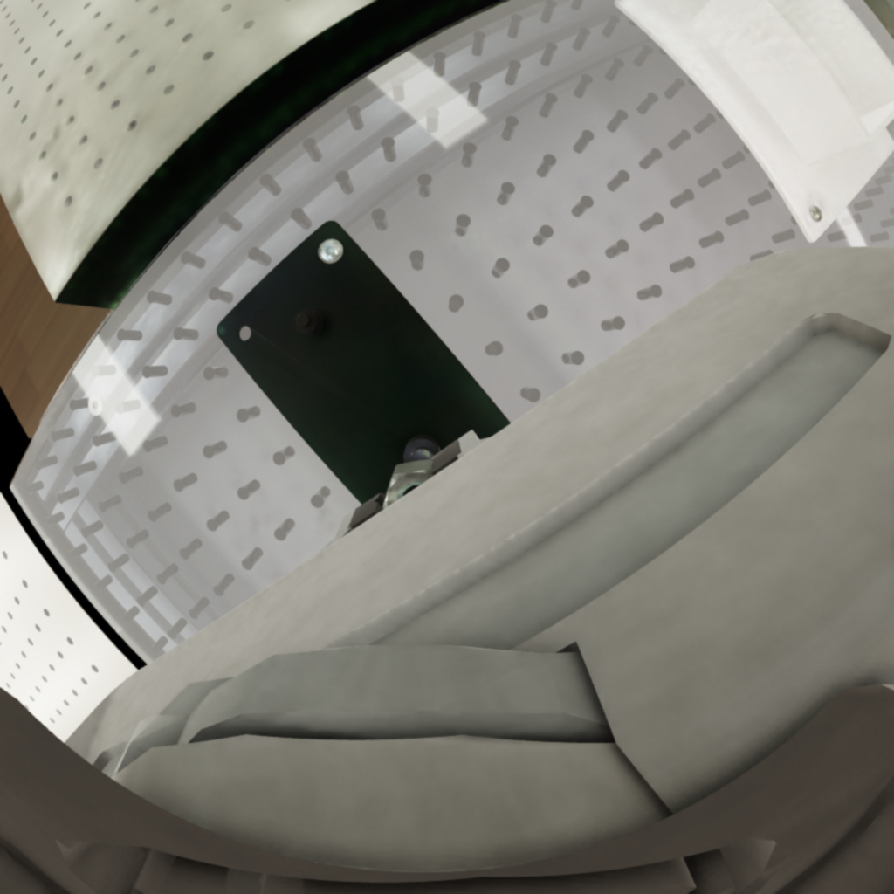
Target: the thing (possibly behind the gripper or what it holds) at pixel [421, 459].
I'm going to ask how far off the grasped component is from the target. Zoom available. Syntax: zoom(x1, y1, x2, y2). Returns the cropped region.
zoom(370, 450, 470, 550)
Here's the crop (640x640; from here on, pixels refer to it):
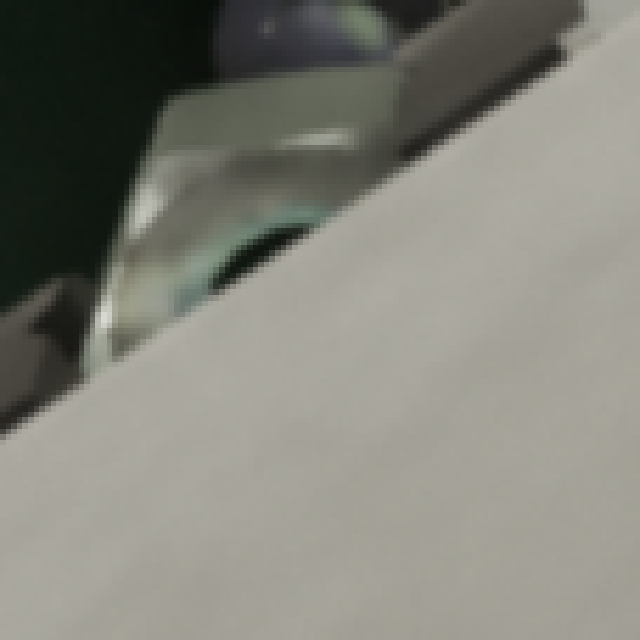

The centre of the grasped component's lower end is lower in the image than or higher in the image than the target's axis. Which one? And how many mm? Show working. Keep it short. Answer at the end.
Leading end at (318, 258), target at (332, 65)
Gap along the axis ≈ 33.3 mm
Pushed straight on, it lands at (332, 103)
Its miss has a component of 38.2 px down in the image
Scale that way ≈ 16.54 px/mm
Offset = 38.2 / 16.54 = 2.3 mm
=> 2.3 mm lower
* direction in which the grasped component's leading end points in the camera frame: [-0.04, -0.27, 0.96]
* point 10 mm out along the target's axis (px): (328, 102)
